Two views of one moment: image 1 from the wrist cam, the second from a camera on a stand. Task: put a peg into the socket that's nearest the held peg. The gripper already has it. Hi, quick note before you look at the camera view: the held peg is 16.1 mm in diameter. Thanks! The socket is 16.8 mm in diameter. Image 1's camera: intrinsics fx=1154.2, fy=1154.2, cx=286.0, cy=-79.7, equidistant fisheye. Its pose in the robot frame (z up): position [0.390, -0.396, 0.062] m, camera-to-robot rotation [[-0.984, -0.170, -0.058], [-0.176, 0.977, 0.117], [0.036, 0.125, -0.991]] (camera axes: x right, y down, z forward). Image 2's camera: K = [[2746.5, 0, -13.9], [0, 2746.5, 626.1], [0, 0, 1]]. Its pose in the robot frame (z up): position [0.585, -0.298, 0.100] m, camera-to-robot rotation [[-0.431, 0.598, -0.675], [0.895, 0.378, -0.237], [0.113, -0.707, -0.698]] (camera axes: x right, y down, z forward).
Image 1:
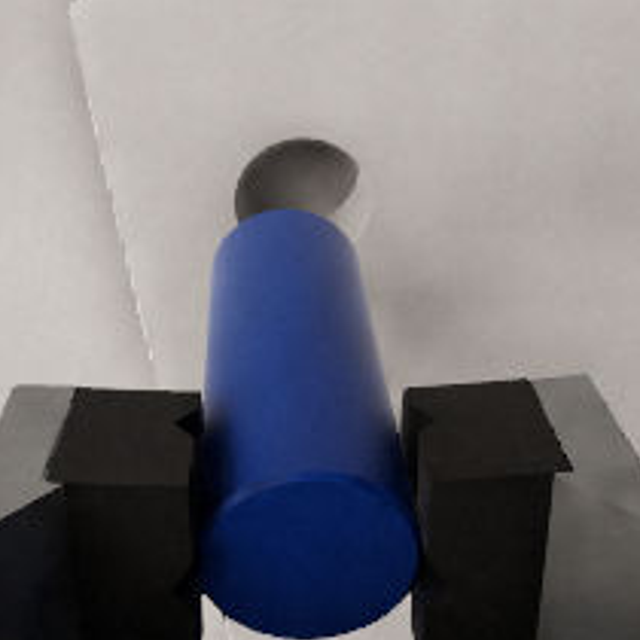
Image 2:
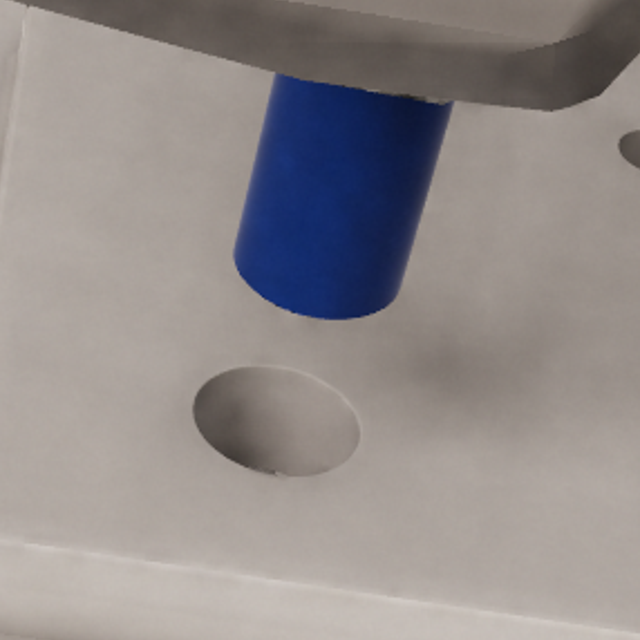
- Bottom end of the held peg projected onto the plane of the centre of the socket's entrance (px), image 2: (275, 437)
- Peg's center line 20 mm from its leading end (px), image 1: (293, 366)
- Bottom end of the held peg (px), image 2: (316, 269)
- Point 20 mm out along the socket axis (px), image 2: (316, 259)
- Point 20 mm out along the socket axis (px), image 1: (312, 268)
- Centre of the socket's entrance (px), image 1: (303, 202)
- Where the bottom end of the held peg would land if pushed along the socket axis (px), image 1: (279, 205)
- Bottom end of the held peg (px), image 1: (285, 275)
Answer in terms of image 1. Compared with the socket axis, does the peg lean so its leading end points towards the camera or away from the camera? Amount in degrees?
1° towards
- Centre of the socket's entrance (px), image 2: (277, 418)
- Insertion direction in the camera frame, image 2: [-0.11, 0.71, 0.70]
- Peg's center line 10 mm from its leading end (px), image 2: (339, 182)
